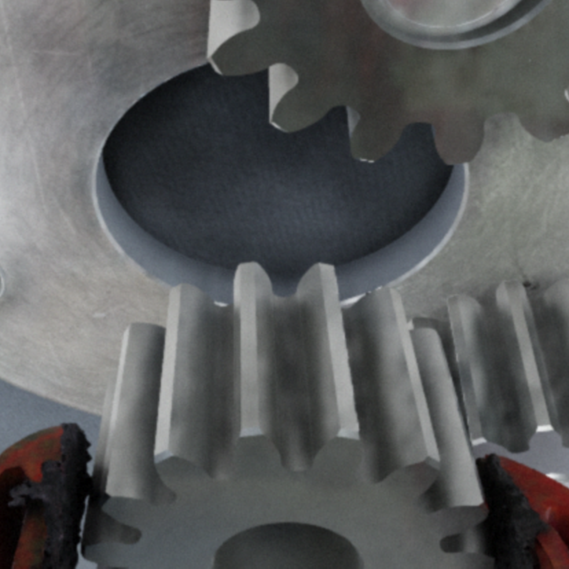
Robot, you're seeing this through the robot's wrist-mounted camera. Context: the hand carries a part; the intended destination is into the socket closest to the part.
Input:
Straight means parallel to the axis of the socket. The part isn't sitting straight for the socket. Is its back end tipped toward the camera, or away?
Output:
Toward

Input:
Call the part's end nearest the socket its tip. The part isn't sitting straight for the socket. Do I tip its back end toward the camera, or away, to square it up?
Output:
Away

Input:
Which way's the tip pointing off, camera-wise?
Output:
Away from the camera.

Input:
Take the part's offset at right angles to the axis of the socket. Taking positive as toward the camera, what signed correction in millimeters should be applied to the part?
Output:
+7.5 mm

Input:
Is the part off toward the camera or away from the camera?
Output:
away from the camera

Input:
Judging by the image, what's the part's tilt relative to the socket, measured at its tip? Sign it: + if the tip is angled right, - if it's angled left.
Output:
-2°

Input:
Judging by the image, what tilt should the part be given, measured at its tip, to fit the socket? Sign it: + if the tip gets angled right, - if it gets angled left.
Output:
2°

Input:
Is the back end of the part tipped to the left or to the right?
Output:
right
